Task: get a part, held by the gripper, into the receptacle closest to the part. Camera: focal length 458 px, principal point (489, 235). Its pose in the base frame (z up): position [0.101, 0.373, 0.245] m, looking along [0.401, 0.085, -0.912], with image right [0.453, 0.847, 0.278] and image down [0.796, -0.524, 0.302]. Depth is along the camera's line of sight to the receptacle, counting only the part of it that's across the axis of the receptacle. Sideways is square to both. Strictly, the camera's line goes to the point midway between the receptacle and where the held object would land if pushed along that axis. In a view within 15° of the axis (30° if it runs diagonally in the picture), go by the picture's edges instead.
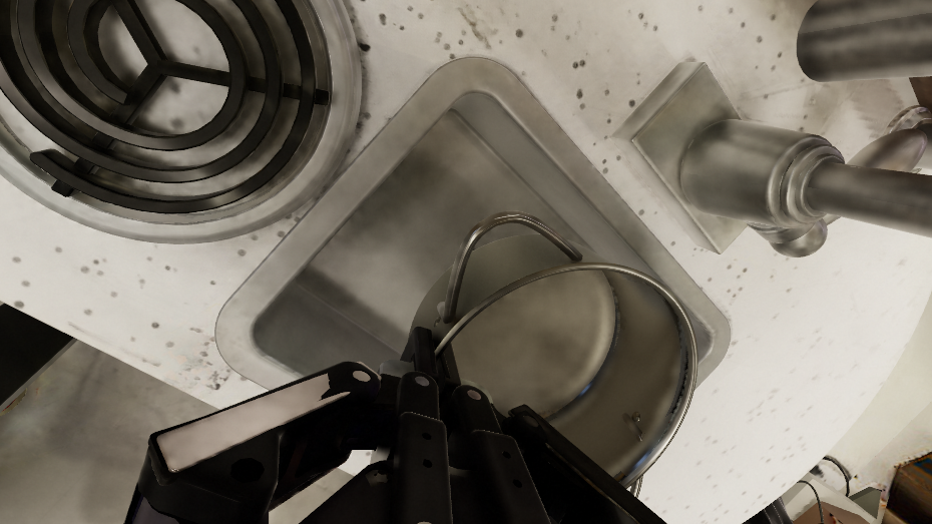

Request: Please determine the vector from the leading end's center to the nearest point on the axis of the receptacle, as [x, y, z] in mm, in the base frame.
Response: [7.0, 0.6, 0.0]
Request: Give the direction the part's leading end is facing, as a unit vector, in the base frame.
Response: [-0.01, 0.00, -1.00]
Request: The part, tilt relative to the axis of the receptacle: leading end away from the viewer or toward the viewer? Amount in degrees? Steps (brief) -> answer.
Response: Leading end at (515, 334)
50 mm back along its center line: (553, 392)
If it were straight, that would be at (553, 391)
The difference has a component of 0.7 px away from the viewer
At about 1.76 px/mm, that's 0.7 / 1.76 = 0.4 mm
Its tail end leans asin(0.4 / 50) = 0° that way
Answer: 0°
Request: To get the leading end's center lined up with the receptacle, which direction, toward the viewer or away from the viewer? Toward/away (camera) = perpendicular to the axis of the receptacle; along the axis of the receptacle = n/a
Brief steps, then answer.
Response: Leading end at (515, 334), receptacle at (521, 341)
Gap along the axis ≈ 1.5 mm
Pushed straight in, it lands at (514, 332)
Its miss has a component of 10.6 px toward the viewer
Scale that way ≈ 1.52 px/mm
Offset = 10.6 / 1.52 = 7.0 mm
Answer: Away
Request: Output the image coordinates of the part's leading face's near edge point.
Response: (466, 261)
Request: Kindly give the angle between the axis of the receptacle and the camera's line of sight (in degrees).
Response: 37
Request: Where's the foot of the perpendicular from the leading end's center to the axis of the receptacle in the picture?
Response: (522, 342)
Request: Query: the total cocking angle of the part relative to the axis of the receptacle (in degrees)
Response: 0
